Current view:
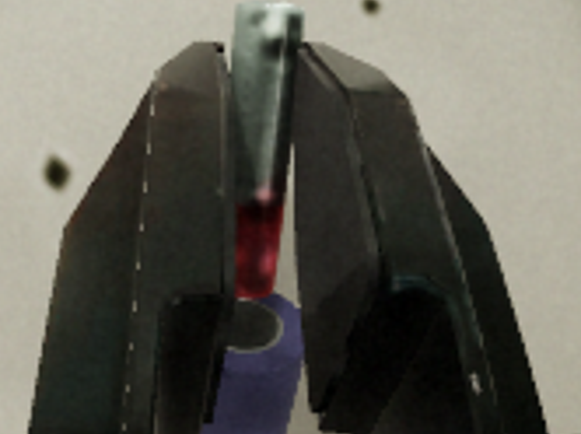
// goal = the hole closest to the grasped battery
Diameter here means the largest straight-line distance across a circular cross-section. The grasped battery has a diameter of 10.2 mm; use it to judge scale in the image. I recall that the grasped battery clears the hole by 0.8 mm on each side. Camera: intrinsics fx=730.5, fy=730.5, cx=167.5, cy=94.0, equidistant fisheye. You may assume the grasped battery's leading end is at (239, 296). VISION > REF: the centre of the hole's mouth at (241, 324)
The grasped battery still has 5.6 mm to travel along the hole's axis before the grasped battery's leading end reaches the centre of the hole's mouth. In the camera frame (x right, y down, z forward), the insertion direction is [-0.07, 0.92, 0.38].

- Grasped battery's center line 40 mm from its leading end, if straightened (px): (273, 47)
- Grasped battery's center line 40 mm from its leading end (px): (268, 33)
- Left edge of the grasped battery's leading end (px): (207, 292)
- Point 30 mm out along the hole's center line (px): (266, 155)
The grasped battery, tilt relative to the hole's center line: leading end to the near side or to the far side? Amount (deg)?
Near side, 17.5°
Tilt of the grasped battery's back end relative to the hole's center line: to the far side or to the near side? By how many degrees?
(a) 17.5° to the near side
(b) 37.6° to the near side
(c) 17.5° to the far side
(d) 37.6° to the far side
c
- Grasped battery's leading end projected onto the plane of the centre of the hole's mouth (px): (235, 324)
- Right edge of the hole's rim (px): (279, 329)
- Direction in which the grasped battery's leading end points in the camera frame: [-0.09, 0.99, 0.08]
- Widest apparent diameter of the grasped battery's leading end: 65 px
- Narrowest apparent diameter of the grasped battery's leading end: 22 px
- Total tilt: 17.6°
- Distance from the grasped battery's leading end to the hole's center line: 1.0 mm
